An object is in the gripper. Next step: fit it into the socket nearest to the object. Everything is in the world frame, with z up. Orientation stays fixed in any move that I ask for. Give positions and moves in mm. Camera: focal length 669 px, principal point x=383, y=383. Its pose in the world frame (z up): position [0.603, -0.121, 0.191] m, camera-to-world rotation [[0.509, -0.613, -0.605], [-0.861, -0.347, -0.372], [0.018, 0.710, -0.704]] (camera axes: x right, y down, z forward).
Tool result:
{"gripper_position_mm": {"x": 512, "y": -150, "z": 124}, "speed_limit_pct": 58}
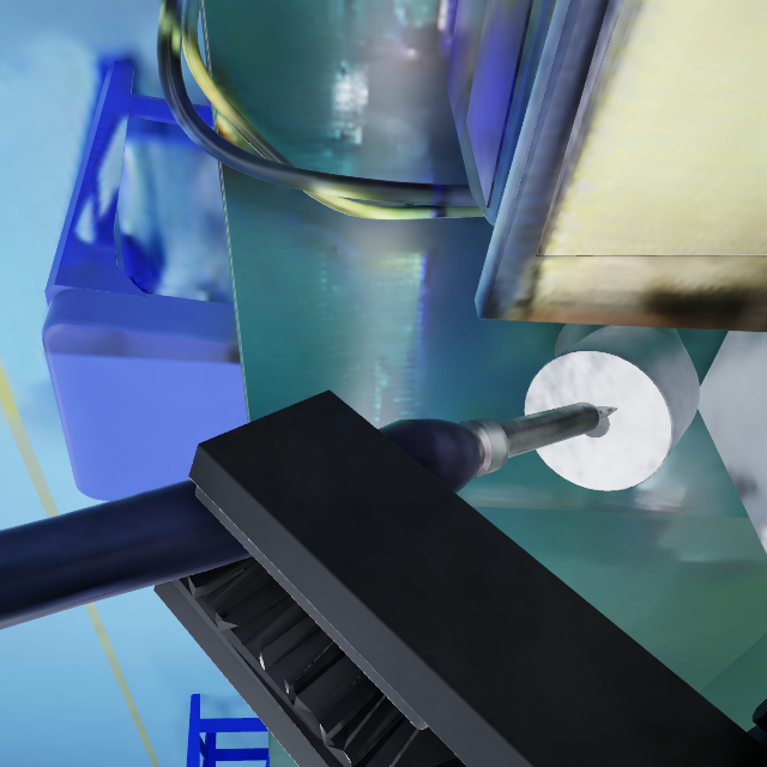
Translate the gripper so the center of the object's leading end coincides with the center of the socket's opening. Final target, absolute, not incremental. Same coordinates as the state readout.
{"x": 500, "y": -155, "z": 118}
